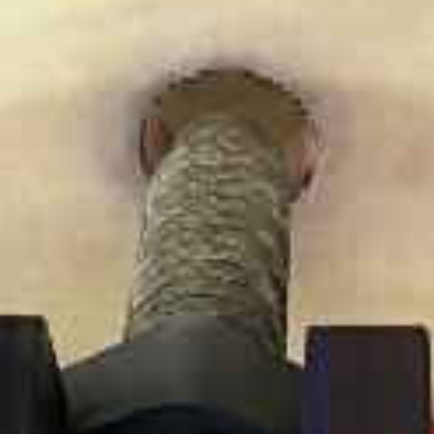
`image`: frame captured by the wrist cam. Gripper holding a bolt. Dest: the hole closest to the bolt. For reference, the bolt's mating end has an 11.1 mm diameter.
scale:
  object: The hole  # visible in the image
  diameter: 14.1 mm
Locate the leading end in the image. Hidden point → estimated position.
(224, 153)

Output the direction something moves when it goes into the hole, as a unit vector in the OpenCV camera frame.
[0.06, -0.41, 0.91]

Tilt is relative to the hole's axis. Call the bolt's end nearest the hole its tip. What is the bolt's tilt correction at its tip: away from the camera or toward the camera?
The tip needs 2° toward the camera.

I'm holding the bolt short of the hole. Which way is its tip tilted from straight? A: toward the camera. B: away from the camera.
B

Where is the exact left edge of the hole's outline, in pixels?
(142, 137)

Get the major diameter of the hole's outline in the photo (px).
172 px

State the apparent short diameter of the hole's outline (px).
150 px

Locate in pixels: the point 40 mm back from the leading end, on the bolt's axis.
(197, 431)

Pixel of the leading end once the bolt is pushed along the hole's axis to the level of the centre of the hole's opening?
(225, 143)

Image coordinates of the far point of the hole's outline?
(219, 221)

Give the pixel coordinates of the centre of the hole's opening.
(228, 147)

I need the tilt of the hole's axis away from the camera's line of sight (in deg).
29 degrees
